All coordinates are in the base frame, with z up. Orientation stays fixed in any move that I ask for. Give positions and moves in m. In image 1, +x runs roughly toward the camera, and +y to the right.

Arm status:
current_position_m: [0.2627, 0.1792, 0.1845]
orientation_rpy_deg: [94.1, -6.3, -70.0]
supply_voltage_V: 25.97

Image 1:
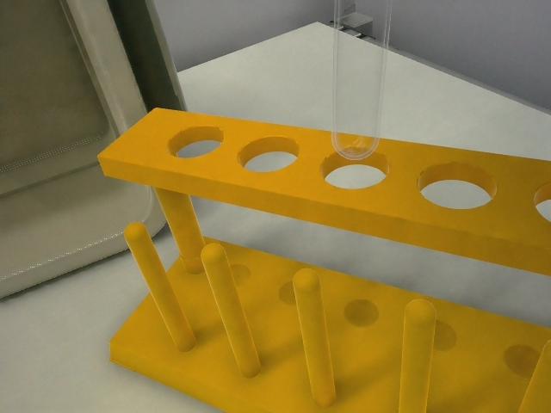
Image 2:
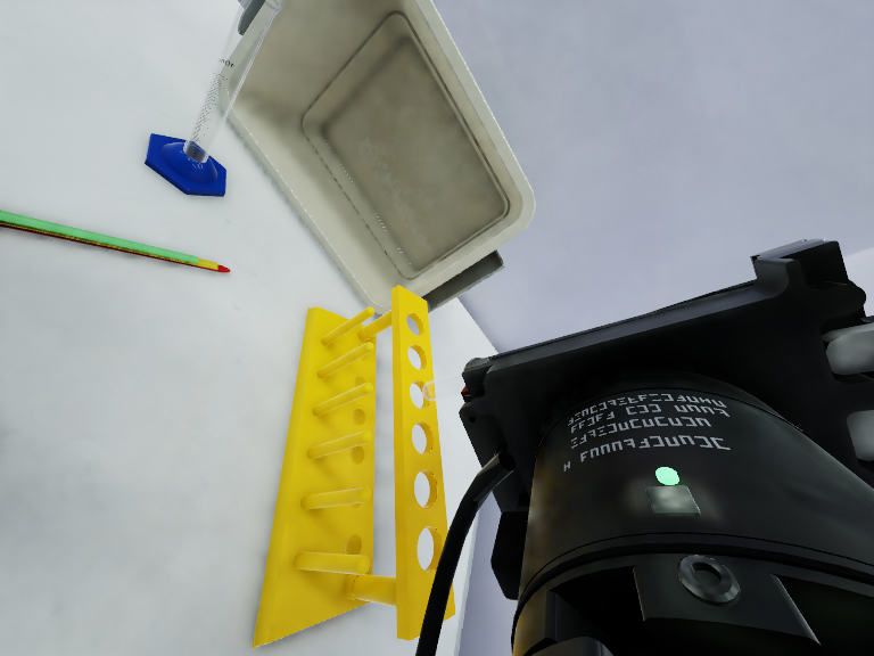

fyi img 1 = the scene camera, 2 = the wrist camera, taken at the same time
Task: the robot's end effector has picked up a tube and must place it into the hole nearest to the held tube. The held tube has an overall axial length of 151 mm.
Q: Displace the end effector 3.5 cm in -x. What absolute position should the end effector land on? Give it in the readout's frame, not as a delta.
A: [0.2277, 0.1792, 0.1845]
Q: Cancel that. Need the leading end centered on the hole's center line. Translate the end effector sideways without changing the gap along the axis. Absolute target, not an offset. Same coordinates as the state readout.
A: [0.2629, 0.1792, 0.1845]
